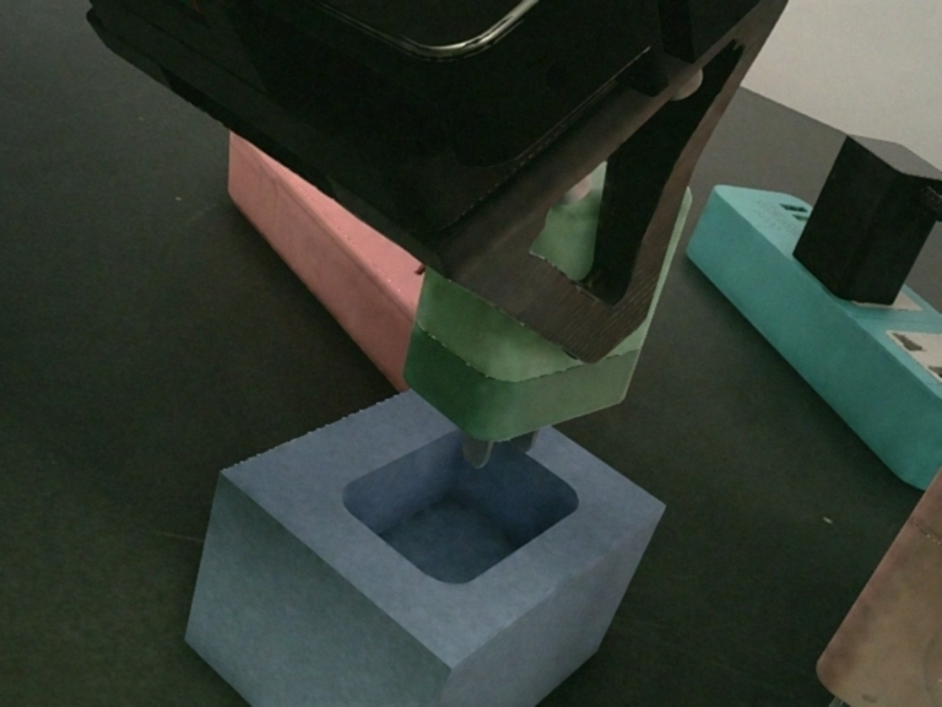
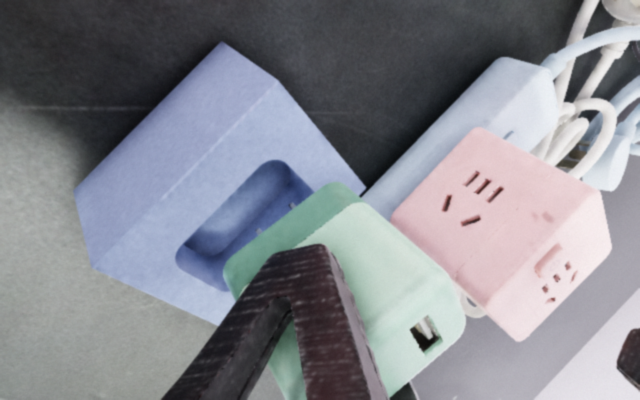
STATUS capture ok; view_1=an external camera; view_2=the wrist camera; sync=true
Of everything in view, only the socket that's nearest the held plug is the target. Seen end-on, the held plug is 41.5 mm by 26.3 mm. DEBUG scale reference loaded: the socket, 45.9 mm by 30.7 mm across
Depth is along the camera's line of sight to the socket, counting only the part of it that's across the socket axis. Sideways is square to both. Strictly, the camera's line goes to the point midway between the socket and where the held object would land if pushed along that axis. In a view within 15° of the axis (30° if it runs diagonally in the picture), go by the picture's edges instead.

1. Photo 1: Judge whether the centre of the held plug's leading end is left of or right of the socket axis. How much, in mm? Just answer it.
Right, 2.8 mm
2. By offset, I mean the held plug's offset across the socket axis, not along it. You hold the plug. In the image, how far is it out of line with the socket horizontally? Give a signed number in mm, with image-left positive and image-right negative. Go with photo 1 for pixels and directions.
-2.8 mm
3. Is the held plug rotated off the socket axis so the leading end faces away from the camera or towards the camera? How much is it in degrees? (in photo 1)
Towards, 1.3°
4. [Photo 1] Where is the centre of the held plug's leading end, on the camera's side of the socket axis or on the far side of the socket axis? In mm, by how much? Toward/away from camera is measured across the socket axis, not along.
Far side, 7.9 mm
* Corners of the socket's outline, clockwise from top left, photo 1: (326, 494), (477, 419), (591, 499), (450, 595)
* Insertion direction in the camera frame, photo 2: [-0.51, -0.49, 0.71]
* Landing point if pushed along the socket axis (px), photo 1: (487, 479)
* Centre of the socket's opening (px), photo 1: (465, 497)
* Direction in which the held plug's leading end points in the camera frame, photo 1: [-0.22, 0.85, 0.47]
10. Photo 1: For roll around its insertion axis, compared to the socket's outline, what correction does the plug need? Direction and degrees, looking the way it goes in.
Counterclockwise 9.9°
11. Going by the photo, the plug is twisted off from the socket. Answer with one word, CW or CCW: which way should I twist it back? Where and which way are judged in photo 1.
CCW
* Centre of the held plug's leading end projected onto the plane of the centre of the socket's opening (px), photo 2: (268, 209)
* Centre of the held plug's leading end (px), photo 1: (496, 455)
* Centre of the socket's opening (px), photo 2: (251, 229)
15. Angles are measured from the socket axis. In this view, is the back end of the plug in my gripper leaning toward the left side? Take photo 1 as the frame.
Yes
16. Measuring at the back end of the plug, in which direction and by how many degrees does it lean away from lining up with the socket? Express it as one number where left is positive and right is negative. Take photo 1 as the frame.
+3.5°
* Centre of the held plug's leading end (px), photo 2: (276, 219)
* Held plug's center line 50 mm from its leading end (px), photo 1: (562, 223)
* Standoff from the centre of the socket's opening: 6.0 mm
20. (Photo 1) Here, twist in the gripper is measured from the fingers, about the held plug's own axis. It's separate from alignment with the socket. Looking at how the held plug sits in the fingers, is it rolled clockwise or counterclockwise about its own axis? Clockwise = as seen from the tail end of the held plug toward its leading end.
Clockwise
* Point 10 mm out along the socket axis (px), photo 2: (264, 247)
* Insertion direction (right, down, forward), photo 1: [-0.27, 0.82, 0.50]
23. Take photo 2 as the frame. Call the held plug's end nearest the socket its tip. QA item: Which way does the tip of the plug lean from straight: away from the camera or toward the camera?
The tip leans 3.6° away from the camera.
